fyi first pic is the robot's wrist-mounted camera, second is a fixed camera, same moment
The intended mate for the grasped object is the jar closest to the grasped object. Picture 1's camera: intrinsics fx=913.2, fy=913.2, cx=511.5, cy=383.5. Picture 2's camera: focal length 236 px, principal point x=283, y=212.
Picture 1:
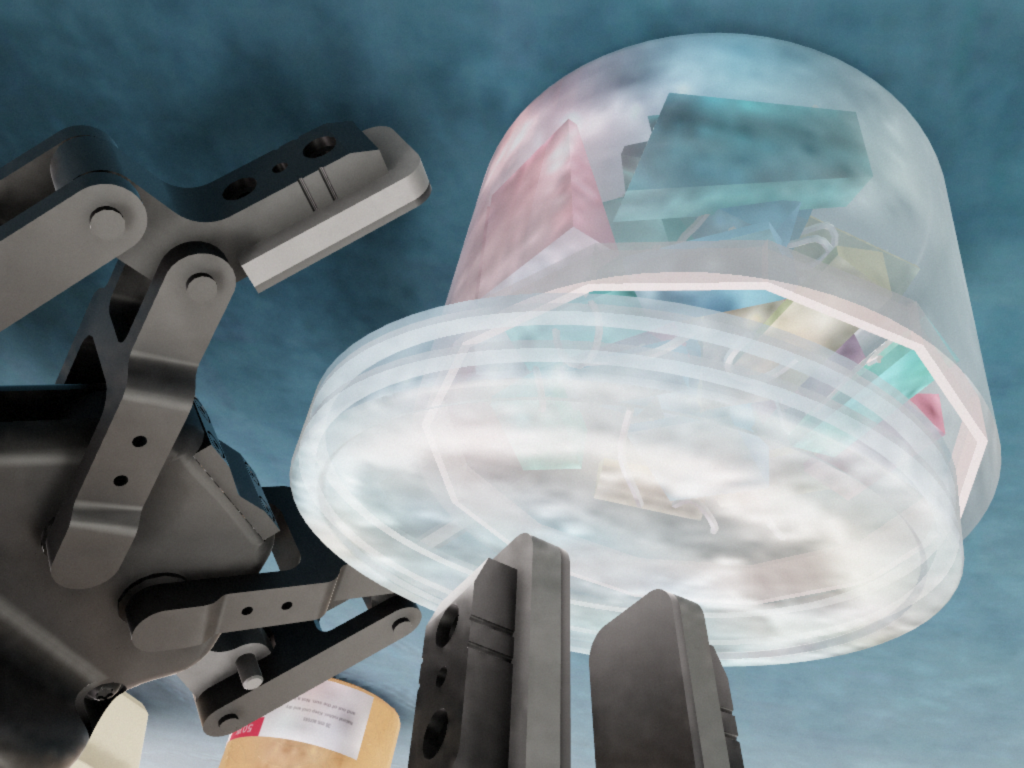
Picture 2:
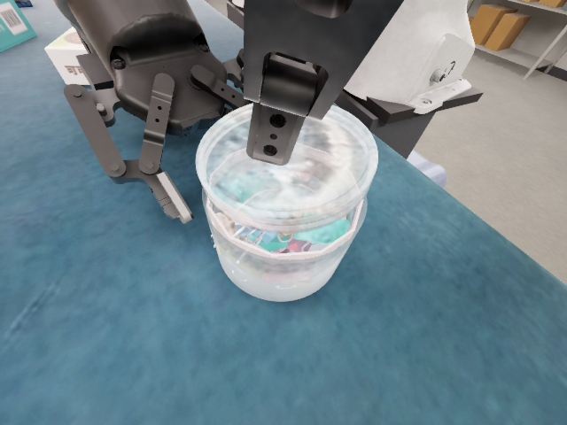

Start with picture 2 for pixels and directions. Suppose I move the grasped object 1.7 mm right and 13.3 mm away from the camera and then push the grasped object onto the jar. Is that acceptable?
No. That move goes the wrong way. Swing the grasped object's rear end 6° right and 3° away from the camera, pivoting on its leading end. Move the grasped object 1.7 mm right and 13.3 mm towards the camera. Then push it straight on.
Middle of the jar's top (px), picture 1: x=686, y=475
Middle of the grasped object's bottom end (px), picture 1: x=614, y=490
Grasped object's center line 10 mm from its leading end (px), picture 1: x=607, y=546
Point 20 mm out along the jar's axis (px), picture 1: x=680, y=578
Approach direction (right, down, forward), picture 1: [0.17, -0.76, 0.63]
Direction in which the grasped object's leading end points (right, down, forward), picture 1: [0.18, -0.83, 0.53]
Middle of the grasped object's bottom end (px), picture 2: x=286, y=161
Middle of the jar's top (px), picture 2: x=286, y=187
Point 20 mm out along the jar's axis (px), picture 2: x=289, y=161
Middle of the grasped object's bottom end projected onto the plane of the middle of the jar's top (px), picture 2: x=285, y=172
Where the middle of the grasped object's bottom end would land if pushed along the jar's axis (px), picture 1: x=619, y=447
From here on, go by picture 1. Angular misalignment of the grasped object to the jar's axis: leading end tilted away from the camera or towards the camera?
Towards
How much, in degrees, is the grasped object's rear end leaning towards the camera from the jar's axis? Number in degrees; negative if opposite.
-7
